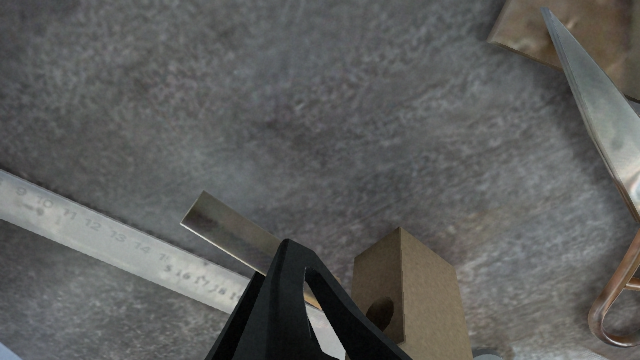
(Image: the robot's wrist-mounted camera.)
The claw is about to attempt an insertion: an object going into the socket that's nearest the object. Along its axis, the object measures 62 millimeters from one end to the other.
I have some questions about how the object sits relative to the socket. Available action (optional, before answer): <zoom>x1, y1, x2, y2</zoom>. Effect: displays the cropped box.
<zoom>160, 100, 420, 360</zoom>
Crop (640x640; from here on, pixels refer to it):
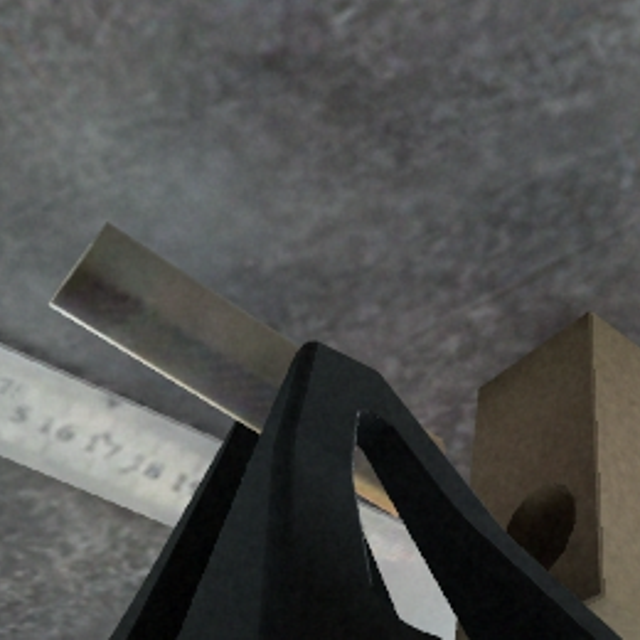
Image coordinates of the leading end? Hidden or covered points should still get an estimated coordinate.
(417,477)
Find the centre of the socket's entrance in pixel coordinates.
(537,531)
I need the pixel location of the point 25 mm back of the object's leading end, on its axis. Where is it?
(290,397)
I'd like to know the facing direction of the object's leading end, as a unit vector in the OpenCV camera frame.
[0.78, 0.57, 0.27]
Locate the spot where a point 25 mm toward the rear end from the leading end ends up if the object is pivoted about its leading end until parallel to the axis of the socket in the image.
(291,395)
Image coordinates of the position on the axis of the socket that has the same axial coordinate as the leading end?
(451,475)
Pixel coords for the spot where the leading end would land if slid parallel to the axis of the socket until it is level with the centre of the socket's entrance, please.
(500,530)
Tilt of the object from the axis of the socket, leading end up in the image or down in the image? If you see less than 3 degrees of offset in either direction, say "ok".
ok
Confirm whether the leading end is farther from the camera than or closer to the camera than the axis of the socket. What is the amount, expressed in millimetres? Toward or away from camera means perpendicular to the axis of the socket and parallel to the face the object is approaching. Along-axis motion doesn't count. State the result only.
9.2 mm farther
